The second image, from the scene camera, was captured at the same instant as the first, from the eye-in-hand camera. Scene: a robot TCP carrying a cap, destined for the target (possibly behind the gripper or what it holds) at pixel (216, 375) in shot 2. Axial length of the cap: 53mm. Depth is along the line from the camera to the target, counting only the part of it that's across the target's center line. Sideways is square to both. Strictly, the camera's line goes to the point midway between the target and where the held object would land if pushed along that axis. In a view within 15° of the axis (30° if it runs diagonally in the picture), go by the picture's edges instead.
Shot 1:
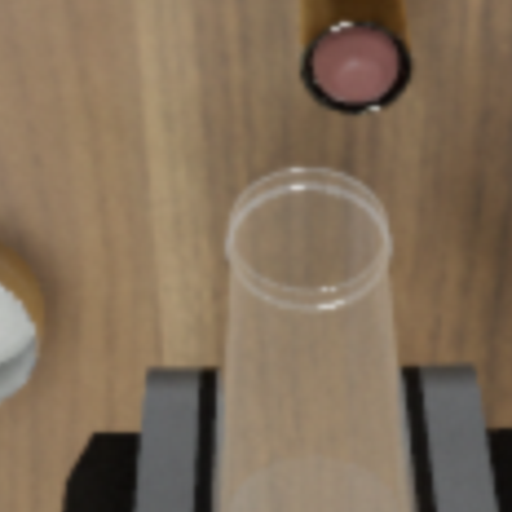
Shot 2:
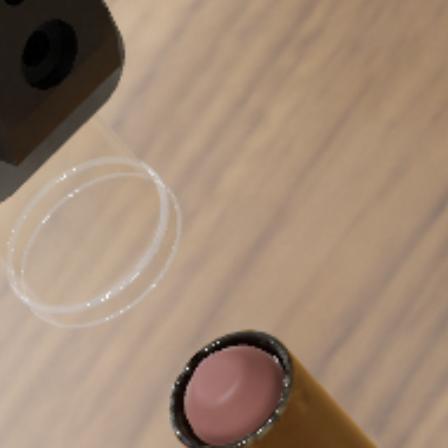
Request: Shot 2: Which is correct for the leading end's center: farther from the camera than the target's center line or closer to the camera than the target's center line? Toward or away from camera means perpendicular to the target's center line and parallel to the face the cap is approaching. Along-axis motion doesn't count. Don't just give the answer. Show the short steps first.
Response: Shot 2: leading end at [101, 250], target at [216, 375]
Shot 1: leading end at [308, 230], target at [357, 82]
Let g be the gap along the axis, d the offset away from shot 2's camera, and s the offset to the right in shot 2
s ≈ 0.3 mm
In shot 2 it looks 16.8 mm out along the axis: 0.68 g + 0.73 d = 16.8
In shot 1 it looks -6.7 mm across the axis (right is positive): 0.95 d - 0.31 s = -6.7
Solving: g = 32.2 mm, d = -7.0 mm
So: Closer
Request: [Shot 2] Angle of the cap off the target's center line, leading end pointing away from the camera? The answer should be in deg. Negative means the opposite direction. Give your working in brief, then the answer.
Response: If it were straight, the cap would be seen about 45° from end-on
It's seen about 46° from end-on
Its rear end leans 46 - 45 = 1° farther from the camera, so its leading end points closer to the camera
So: -1
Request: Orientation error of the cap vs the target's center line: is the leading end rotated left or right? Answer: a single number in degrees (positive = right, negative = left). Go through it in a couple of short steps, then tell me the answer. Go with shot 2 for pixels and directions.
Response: Leading end at [101, 250]
10 mm back along its center line: [52, 195]
If it were straight, that would be at [51, 197]
The difference has a component of 1.6 px right
At about 10.37 px/mm, that's 1.6 / 10.37 = 0.2 mm
Its rear end leans asin(0.2 / 10) = 1° that way, so its leading end points left
So: -1
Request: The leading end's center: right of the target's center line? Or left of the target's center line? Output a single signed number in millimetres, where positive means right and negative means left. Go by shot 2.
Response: 0.3
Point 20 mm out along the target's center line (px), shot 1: [363, 175]
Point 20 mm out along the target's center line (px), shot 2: [124, 278]
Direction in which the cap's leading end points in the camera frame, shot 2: [0.41, 0.58, 0.70]
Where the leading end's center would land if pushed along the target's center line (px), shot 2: [251, 409]
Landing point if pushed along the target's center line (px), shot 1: [305, 73]
